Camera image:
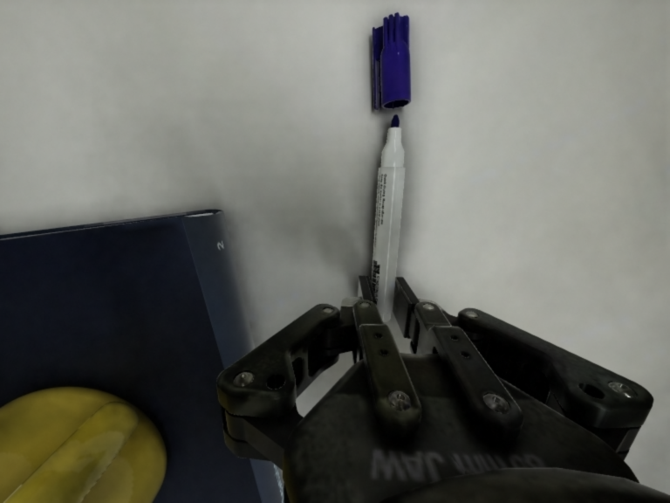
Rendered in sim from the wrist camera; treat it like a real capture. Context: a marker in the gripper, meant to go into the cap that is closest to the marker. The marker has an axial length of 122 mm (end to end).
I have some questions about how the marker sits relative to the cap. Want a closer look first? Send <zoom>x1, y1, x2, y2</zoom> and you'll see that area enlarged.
<zoom>340, 90, 440, 190</zoom>
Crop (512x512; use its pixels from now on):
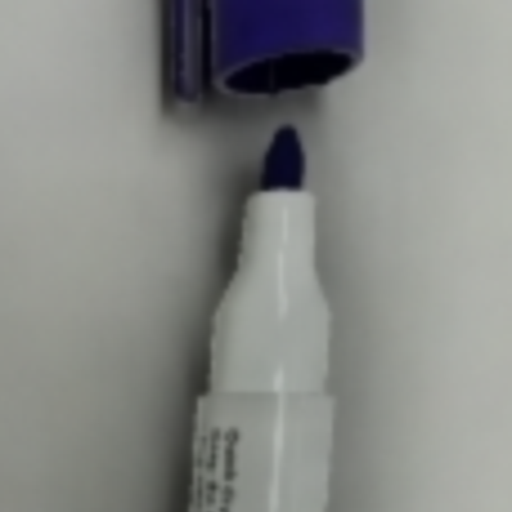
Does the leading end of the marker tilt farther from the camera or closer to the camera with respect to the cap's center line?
farther
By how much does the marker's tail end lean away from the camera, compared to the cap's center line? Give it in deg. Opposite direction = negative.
-4
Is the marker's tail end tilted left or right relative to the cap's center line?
left
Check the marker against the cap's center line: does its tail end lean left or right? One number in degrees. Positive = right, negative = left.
-6
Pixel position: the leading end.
(286, 125)
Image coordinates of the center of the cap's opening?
(288, 72)
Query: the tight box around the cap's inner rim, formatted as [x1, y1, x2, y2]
[224, 50, 352, 93]
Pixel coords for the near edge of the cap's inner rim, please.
(287, 53)
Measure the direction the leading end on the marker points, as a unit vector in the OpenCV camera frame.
[0.03, -0.98, -0.20]
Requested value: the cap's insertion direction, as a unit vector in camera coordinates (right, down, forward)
[-0.09, -0.97, -0.24]
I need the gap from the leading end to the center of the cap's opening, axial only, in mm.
5.0 mm
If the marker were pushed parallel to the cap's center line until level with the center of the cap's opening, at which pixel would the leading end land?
(285, 73)
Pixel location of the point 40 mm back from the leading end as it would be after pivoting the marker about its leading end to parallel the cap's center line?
(296, 503)
